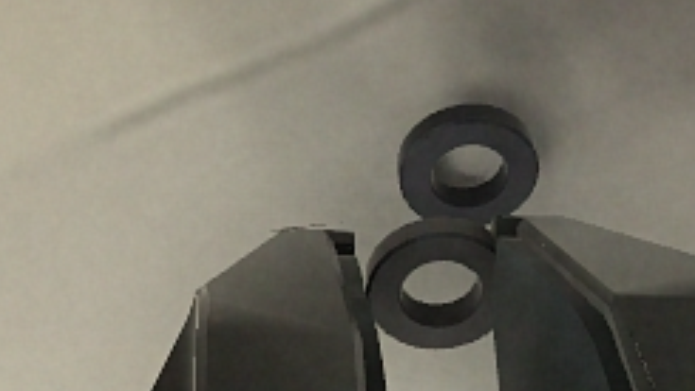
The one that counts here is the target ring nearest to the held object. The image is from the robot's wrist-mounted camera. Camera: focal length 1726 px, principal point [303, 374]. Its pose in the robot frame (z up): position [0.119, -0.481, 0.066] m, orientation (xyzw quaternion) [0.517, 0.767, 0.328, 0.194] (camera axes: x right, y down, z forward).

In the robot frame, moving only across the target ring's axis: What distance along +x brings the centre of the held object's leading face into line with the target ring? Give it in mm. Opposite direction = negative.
-2
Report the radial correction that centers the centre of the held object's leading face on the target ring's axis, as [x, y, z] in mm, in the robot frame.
[-1.7, 2.5, 0.0]
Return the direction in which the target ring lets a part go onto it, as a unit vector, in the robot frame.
[0.00, 0.00, -1.00]
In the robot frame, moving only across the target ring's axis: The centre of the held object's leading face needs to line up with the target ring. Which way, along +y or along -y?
+y
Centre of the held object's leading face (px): [438, 273]
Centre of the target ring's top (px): [469, 177]
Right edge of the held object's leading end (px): [512, 262]
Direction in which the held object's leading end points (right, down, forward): [-0.02, -0.66, 0.75]
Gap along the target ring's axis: 9 mm
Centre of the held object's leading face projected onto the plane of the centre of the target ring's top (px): [425, 185]
